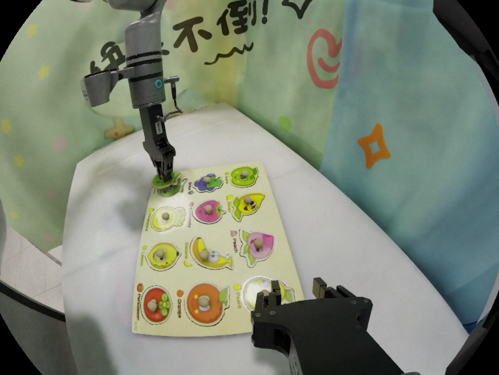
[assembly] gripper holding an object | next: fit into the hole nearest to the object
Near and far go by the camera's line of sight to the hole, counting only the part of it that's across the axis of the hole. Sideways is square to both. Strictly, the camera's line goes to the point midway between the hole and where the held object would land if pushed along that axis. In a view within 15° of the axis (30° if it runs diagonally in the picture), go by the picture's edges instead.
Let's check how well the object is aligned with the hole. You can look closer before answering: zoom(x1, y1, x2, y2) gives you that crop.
zoom(130, 140, 230, 240)
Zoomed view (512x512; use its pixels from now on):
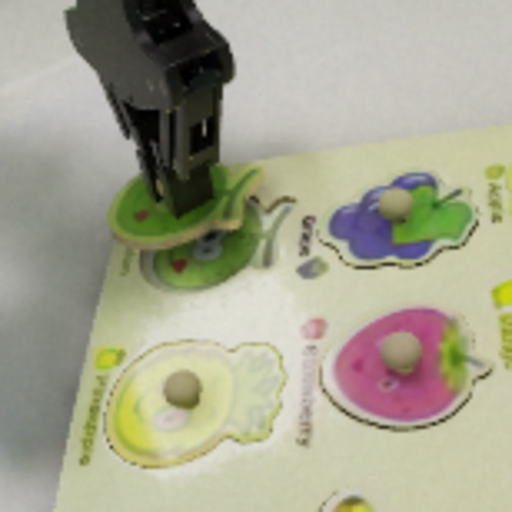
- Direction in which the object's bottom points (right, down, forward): [0.00, 0.78, 0.62]
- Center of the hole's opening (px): (217, 235)
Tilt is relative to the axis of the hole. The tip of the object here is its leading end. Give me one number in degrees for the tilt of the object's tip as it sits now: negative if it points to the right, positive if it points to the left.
+5°
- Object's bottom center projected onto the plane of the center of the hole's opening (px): (193, 214)
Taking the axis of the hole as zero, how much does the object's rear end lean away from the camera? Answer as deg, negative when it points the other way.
+5
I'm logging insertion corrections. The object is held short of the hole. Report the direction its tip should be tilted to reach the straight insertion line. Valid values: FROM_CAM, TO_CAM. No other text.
FROM_CAM
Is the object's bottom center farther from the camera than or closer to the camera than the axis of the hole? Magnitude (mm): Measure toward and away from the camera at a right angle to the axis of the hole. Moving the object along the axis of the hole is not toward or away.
Farther, 17.7 mm
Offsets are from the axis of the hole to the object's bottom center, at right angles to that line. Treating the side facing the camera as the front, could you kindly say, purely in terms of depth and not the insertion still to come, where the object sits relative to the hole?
Behind it
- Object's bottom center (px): (188, 203)
